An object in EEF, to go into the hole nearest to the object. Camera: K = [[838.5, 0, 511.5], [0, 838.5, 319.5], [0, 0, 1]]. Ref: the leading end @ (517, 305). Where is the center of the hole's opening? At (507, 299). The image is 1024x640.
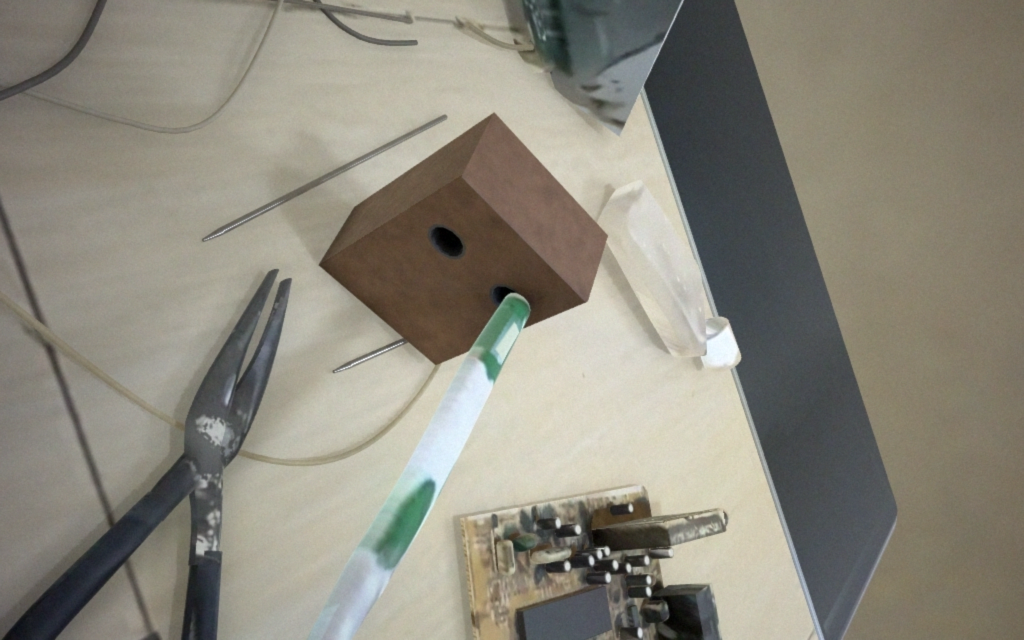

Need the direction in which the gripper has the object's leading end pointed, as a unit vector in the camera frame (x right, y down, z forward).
[0.32, -0.57, 0.76]
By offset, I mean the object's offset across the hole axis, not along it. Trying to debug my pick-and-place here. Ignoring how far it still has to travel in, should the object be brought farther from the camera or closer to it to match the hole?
Farther
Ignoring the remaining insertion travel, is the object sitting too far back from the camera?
No.
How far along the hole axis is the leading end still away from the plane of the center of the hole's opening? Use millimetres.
2.1 mm
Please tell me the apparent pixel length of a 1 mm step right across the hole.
2.9
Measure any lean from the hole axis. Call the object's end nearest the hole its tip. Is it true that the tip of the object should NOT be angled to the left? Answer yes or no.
no
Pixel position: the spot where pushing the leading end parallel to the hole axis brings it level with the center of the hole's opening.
(519, 301)
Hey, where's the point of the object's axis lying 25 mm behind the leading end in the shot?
(493, 348)
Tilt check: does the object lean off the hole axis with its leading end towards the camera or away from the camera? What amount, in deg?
10.3 degrees away
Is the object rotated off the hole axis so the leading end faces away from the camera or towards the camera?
Away
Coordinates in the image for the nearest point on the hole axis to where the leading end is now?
(505, 304)
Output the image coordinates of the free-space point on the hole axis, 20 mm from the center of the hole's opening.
(490, 342)
